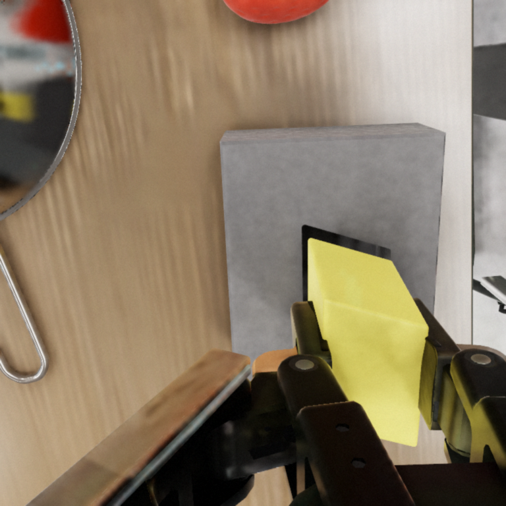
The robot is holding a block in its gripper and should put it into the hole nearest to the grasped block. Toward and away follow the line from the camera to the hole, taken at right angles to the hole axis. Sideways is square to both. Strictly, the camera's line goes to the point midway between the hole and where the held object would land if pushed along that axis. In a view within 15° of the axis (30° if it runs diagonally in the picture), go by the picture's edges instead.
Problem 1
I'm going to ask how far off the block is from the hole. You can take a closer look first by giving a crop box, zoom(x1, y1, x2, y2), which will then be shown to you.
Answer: zoom(276, 180, 506, 410)
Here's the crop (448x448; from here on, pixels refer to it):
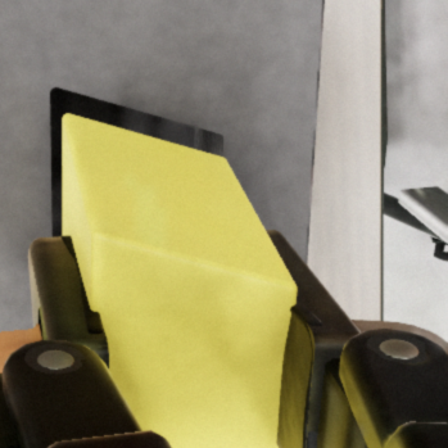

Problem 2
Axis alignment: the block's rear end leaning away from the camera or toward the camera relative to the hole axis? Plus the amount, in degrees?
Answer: 5 degrees away

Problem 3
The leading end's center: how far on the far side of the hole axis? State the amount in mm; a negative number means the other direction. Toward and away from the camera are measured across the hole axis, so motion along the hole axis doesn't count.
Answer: 0
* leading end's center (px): [141, 240]
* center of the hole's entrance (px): [136, 224]
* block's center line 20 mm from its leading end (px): [162, 305]
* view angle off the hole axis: 24 degrees
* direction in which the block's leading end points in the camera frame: [0.00, -0.40, 0.91]
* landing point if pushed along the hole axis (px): [134, 222]
